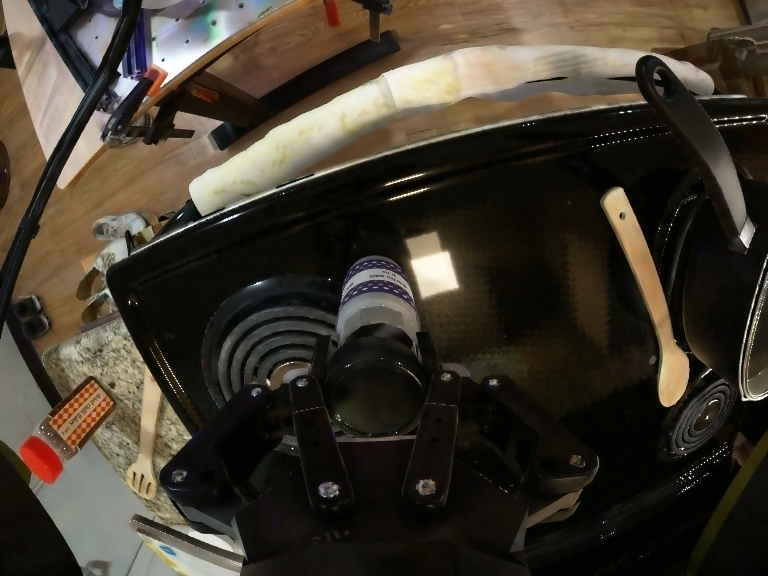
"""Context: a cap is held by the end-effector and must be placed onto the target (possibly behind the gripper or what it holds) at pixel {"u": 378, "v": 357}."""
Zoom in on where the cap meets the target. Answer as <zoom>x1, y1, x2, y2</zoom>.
<zoom>290, 310, 450, 470</zoom>
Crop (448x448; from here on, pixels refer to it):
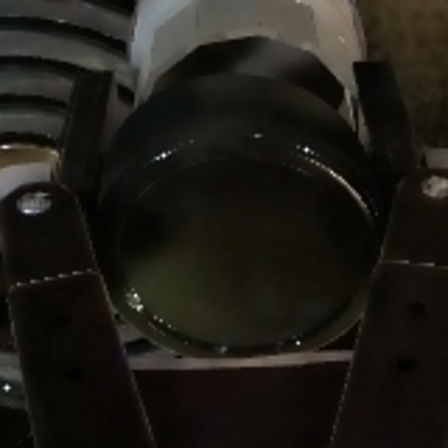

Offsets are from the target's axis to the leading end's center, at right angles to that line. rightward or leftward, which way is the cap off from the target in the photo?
leftward

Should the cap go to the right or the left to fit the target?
It should go to the right.

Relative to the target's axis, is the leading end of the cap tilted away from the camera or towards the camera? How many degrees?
1 degree away

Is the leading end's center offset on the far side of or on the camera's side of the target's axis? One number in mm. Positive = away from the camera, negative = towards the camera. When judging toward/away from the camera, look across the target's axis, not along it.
8

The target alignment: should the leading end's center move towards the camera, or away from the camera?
towards
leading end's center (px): [235, 188]
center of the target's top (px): [248, 133]
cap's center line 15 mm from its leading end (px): [237, 240]
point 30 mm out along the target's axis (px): [253, 238]
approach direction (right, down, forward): [-0.04, -0.33, 0.94]
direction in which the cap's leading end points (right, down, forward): [-0.04, -0.31, 0.95]
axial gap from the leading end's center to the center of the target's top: 5 mm
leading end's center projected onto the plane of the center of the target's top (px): [235, 174]
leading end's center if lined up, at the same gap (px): [249, 147]
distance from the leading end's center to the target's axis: 8 mm
